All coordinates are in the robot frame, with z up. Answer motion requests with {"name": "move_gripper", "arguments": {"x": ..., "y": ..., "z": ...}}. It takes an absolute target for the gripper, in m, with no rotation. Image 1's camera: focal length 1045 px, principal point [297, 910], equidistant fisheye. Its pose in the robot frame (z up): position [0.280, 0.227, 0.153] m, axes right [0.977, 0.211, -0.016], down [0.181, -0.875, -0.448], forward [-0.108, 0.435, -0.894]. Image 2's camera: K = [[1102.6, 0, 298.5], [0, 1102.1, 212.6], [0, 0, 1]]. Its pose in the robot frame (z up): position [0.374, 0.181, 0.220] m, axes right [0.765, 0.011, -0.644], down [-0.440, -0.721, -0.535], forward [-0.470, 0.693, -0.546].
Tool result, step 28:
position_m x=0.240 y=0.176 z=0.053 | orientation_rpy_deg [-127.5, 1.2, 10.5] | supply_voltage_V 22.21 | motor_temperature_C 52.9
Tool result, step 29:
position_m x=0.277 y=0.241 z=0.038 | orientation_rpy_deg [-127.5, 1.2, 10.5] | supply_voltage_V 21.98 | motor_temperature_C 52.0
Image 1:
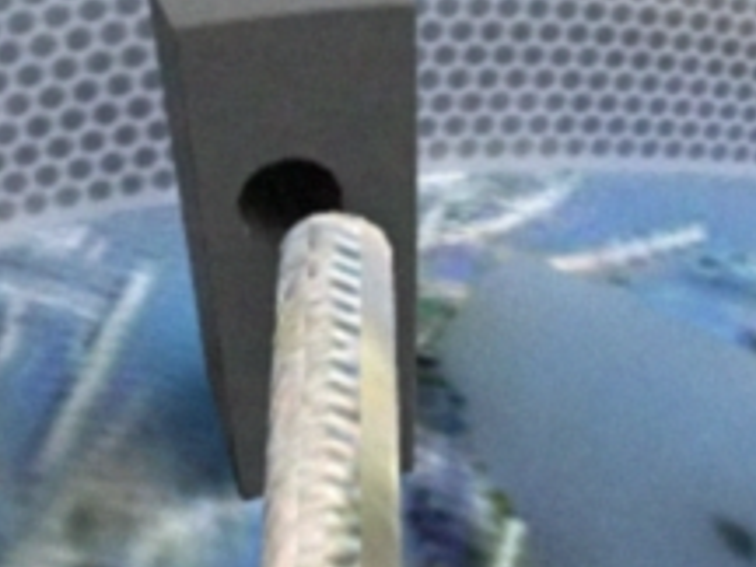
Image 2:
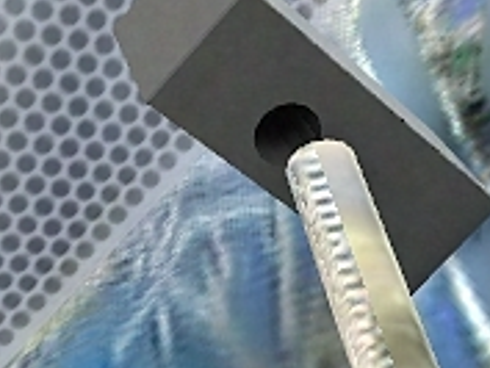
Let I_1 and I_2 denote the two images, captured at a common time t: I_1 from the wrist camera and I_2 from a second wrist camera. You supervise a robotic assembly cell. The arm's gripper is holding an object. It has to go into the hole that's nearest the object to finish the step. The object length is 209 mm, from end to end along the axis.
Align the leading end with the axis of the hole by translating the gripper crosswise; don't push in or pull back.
{"name": "move_gripper", "arguments": {"x": 0.274, "y": 0.240, "z": 0.037}}

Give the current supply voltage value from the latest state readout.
21.98 V

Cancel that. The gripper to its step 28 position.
{"name": "move_gripper", "arguments": {"x": 0.240, "y": 0.176, "z": 0.053}}
